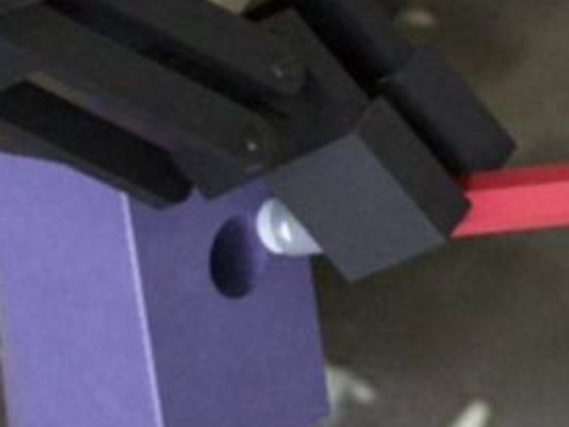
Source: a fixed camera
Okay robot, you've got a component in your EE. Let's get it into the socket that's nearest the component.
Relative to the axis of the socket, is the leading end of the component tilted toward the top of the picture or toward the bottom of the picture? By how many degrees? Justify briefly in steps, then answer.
Leading end at (271, 225)
30 mm back along its center line: (466, 204)
If it were straight, that would be at (461, 262)
The difference has a component of 57.5 px toward the top of the picture
At about 8.61 px/mm, that's 57.5 / 8.61 = 6.7 mm
Its rear end leans asin(6.7 / 30) = 13° that way, so its leading end points toward the bottom of the picture
So: 13 deg down

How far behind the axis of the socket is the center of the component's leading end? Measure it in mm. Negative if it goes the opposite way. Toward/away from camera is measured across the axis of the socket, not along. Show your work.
Leading end at (271, 225), socket at (238, 256)
Gap along the axis ≈ 0.7 mm
Pushed straight in, it lands at (266, 224)
Its miss has a component of 21.1 px away from the viewer
Scale that way ≈ 5.6 px/mm
Offset = 21.1 / 5.6 = 3.8 mm
So: 3.8
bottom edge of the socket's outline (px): (230, 299)
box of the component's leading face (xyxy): [252, 197, 289, 253]
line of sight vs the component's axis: 49 deg
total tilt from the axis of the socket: 13 deg
